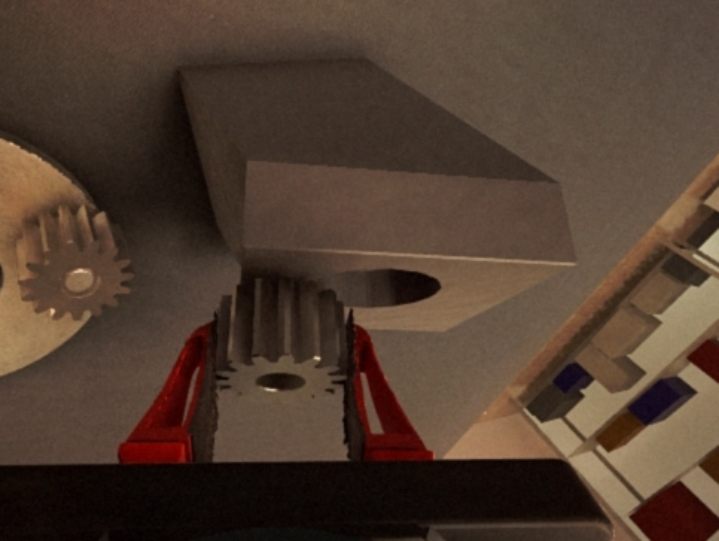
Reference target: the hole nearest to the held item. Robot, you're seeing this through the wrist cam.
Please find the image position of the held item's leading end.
[280, 309]
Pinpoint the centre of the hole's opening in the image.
[372, 290]
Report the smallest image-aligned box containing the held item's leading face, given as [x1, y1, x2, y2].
[218, 275, 343, 336]
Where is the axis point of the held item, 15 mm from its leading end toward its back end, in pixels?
[280, 350]
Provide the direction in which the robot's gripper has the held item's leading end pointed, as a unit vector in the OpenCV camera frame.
[-0.01, -0.81, 0.58]
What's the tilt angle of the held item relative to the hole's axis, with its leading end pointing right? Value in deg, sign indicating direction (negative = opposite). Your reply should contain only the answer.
-2
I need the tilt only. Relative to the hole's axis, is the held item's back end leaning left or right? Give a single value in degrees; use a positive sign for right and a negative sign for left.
2
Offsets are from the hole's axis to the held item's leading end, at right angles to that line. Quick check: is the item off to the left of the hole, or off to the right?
It's off to the left.
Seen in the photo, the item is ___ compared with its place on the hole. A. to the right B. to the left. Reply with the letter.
B
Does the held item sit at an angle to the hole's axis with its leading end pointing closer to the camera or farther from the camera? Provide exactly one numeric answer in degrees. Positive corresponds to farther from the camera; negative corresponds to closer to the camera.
14
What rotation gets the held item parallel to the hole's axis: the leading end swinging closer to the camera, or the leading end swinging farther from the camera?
Closer
